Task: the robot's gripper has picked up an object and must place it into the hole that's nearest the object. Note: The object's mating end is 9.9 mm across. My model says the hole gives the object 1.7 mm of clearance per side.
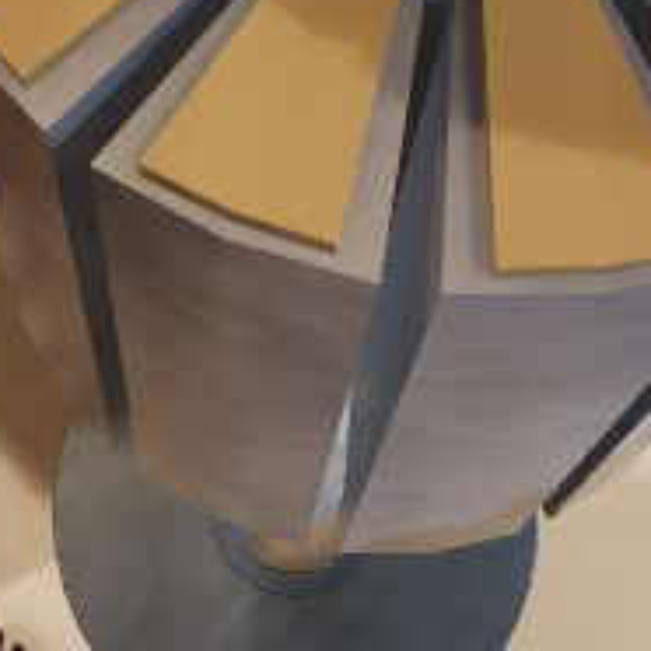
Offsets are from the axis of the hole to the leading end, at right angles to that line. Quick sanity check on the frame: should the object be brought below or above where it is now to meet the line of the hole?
Below
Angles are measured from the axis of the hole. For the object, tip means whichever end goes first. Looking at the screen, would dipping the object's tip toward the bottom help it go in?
No
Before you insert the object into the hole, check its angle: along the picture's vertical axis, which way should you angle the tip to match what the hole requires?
Up
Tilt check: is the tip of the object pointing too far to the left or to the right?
left
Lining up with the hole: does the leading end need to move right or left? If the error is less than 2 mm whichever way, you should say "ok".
ok
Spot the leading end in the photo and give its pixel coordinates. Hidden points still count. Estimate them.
(297, 485)
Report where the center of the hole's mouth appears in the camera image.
(294, 510)
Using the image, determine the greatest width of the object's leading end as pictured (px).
91
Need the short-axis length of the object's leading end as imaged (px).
87
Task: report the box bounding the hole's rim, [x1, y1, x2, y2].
[233, 448, 354, 573]
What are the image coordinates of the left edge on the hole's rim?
(233, 510)
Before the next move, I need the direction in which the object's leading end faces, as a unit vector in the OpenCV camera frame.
[-0.01, 0.48, 0.88]
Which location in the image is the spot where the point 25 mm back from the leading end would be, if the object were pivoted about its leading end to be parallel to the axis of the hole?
(297, 508)
